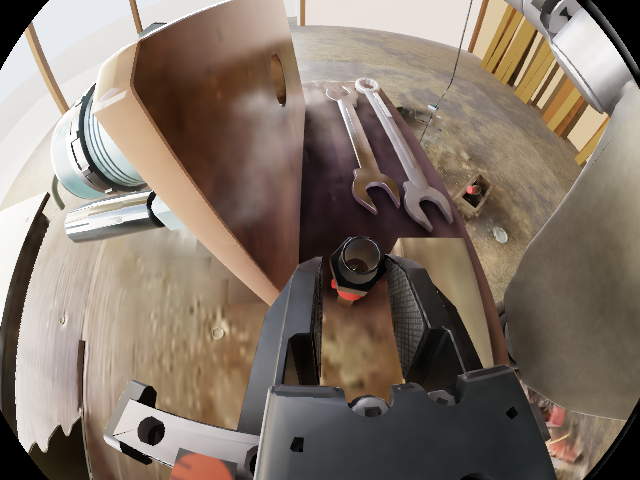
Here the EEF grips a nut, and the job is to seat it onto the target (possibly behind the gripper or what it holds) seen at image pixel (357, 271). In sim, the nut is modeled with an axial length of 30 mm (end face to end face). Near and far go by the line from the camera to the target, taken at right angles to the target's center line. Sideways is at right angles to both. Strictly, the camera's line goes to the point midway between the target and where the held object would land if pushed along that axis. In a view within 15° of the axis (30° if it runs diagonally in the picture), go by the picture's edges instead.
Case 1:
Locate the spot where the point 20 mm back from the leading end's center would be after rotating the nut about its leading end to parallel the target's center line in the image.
(363, 251)
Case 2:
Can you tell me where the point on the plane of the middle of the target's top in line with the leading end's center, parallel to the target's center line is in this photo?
(352, 279)
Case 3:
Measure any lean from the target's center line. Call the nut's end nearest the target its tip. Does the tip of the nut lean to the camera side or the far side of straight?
It leans to the far side, by 12.9°.
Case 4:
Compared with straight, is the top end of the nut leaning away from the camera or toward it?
Toward
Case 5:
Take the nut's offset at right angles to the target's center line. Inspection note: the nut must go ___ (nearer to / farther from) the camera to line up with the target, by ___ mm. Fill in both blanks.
Farther from, 5.2 mm
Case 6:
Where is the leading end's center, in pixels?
(355, 271)
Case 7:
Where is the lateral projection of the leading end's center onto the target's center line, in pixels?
(360, 263)
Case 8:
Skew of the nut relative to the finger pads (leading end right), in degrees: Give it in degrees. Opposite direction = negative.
0.4
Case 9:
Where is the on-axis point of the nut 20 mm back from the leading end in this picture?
(359, 261)
